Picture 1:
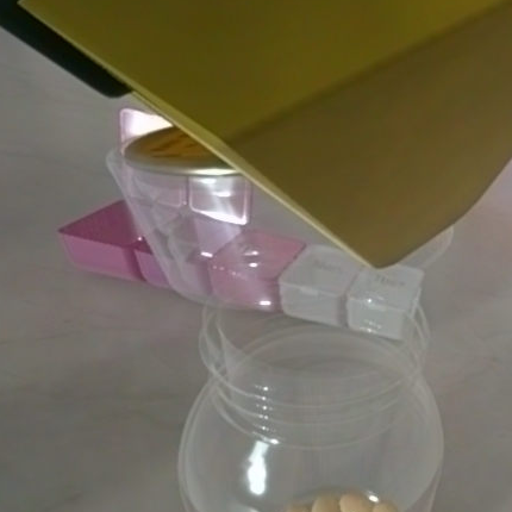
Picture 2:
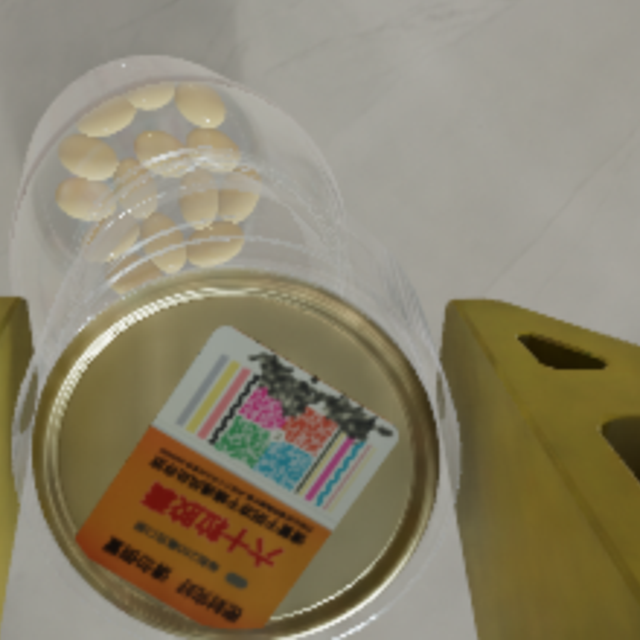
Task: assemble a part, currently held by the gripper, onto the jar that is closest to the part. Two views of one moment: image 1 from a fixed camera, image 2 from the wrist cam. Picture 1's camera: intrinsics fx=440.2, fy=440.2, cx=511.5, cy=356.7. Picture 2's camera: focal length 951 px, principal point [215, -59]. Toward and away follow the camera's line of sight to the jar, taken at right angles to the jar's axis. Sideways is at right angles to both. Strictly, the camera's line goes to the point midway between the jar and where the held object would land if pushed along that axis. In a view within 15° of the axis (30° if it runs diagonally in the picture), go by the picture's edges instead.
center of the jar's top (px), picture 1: [323, 310]
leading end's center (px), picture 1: [321, 241]
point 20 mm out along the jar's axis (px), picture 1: [322, 191]
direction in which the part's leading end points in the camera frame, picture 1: [0.02, 0.79, 0.61]
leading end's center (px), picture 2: [236, 364]
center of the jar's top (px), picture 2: [219, 322]
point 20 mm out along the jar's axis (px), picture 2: [255, 393]
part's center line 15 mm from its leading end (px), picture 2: [233, 465]
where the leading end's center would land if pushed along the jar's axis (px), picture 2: [217, 323]
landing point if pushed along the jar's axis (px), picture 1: [322, 309]

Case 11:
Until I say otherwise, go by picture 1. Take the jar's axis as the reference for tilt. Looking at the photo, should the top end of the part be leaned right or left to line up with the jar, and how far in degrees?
Right, 15°

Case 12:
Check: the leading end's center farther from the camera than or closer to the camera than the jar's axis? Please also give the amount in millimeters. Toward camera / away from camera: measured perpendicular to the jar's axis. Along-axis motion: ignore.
farther, 0.2 mm

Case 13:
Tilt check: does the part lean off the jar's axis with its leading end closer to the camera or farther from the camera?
closer

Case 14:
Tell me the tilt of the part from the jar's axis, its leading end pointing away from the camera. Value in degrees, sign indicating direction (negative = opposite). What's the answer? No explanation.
-6
